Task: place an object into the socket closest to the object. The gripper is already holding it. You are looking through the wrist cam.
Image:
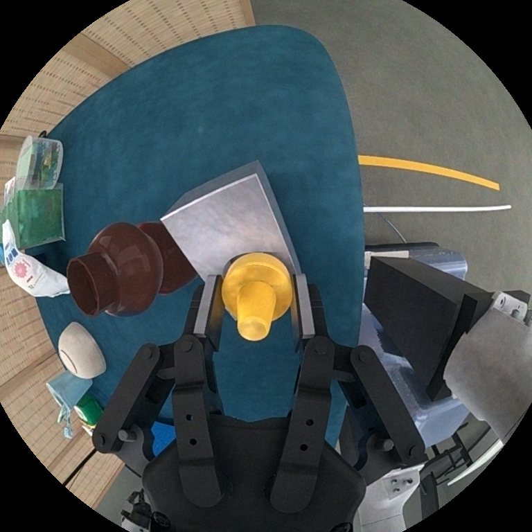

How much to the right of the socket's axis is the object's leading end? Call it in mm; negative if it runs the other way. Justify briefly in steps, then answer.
Leading end at (258, 282), socket at (252, 277)
Gap along the axis ≈ 8.0 mm
Pushed straight in, it lands at (258, 273)
Its miss has a component of 5.7 px to the right
Scale that way ≈ 1.55 px/mm
Offset = 5.7 / 1.55 = 3.7 mm
Answer: 3.7
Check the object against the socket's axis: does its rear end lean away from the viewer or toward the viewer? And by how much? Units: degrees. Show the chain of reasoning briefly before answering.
Leading end at (258, 282)
30 mm back along its center line: (255, 310)
If it were straight, that would be at (257, 321)
The difference has a component of 9.6 px toward the viewer
At about 1.24 px/mm, that's 9.6 / 1.24 = 7.7 mm
Its rear end leans asin(7.7 / 30) = 15° that way, so its leading end points away from the viewer
Answer: toward, 15 degrees
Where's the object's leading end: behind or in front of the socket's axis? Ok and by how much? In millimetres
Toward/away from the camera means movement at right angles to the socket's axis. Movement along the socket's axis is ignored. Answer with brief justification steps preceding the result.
Leading end at (258, 282), socket at (252, 277)
Gap along the axis ≈ 8.0 mm
Pushed straight in, it lands at (258, 273)
Its miss has a component of 4.5 px toward the viewer
Scale that way ≈ 1.18 px/mm
Offset = 4.5 / 1.18 = 3.8 mm
Answer: in front, 3.8 mm
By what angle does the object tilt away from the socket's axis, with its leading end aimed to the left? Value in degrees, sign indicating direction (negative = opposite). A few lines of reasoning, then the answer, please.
Leading end at (258, 282)
30 mm back along its center line: (255, 310)
If it were straight, that would be at (257, 321)
The difference has a component of 2.6 px to the left
At about 2.03 px/mm, that's 2.6 / 2.03 = 1.3 mm
Its rear end leans asin(1.3 / 30) = 2° that way, so its leading end points to the right
Answer: -2
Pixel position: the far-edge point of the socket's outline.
(252, 298)
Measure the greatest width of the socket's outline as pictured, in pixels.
61 px
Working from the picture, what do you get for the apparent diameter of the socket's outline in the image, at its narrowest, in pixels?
46 px
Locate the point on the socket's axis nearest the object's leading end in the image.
(252, 286)
